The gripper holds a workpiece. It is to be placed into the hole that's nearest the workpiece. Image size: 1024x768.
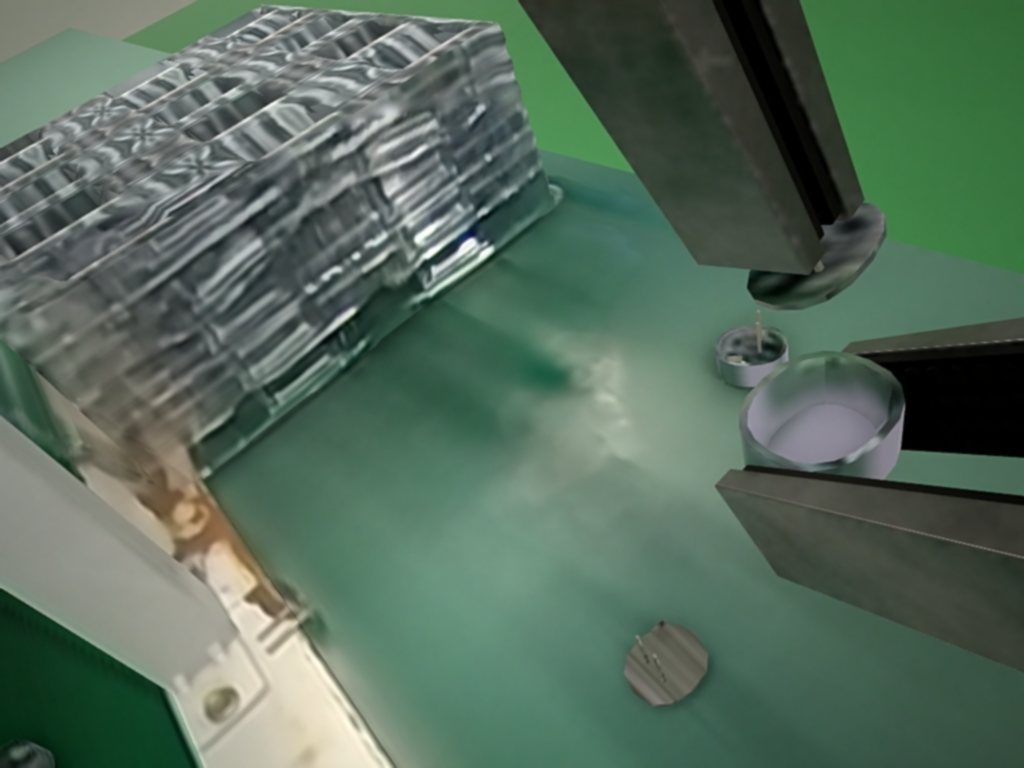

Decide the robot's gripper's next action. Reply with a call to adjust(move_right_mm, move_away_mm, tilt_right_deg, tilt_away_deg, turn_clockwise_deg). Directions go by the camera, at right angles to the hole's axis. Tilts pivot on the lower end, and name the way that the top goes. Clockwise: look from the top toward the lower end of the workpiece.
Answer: adjust(0.3, -16.3, 19, 1, 0)

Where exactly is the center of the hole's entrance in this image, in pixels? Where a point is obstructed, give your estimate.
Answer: (819, 407)

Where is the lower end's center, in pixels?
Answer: (815, 257)

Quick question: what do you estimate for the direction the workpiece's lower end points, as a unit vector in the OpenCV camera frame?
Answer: [0.58, 0.63, 0.52]

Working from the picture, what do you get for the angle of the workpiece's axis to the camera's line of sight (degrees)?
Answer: 54°

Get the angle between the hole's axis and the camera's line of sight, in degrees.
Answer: 41°

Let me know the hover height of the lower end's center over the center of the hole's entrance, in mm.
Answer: 19.1 mm

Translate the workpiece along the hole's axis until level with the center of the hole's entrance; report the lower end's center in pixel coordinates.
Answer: (816, 340)

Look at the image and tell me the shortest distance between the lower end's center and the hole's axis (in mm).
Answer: 16.3 mm
